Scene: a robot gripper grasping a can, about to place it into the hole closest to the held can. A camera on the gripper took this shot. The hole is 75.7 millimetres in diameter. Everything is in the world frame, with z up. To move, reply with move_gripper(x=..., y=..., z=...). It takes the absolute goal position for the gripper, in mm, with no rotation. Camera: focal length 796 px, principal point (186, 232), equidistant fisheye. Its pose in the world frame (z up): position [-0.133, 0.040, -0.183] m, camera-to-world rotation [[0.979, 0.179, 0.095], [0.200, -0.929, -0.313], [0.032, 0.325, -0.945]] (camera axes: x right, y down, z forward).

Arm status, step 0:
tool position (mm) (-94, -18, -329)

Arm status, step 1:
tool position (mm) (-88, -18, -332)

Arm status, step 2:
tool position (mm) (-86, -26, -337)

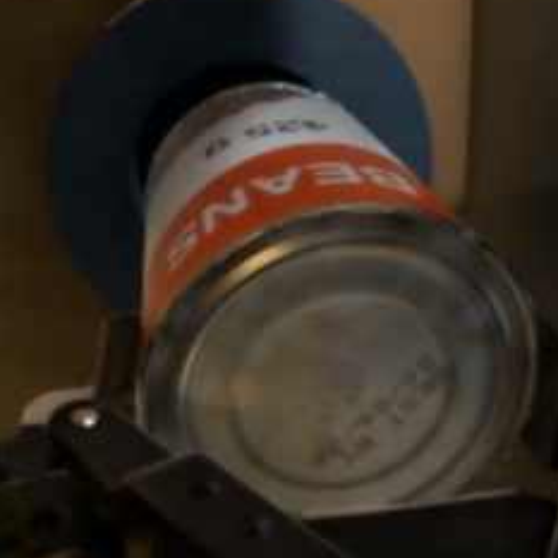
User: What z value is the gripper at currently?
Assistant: -337 mm
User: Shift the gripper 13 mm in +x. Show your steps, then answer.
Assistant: Now at (-86, -26, -337)
Move by (13, 0, 0)
x: -86 + 13 = -73
y: -26 + 0 = -26
z: -337 + 0 = -337
So: move_gripper(x=-73, y=-26, z=-337)
